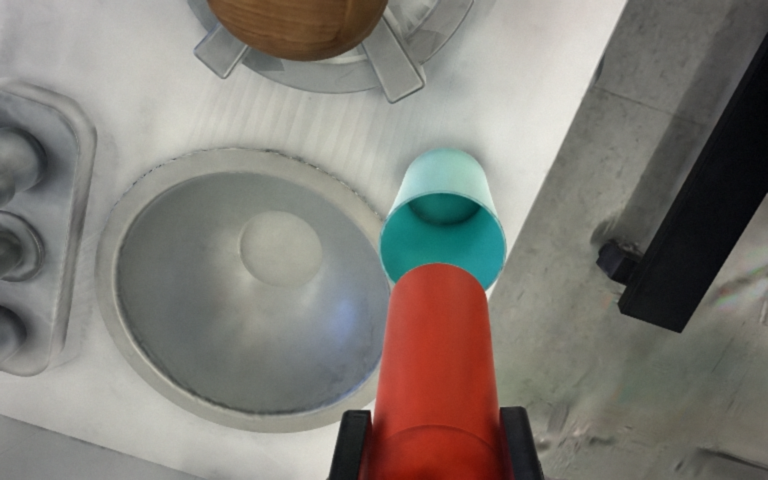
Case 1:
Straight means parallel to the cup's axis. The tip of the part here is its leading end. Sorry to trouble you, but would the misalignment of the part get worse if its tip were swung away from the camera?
No

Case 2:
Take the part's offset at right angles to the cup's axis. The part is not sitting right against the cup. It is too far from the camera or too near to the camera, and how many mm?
Too far from the camera, by 7.2 mm.

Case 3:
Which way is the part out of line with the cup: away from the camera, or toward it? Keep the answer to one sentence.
It is out of line away from the camera.

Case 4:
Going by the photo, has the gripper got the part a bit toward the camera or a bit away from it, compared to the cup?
A bit away from the camera, 7.2 mm.
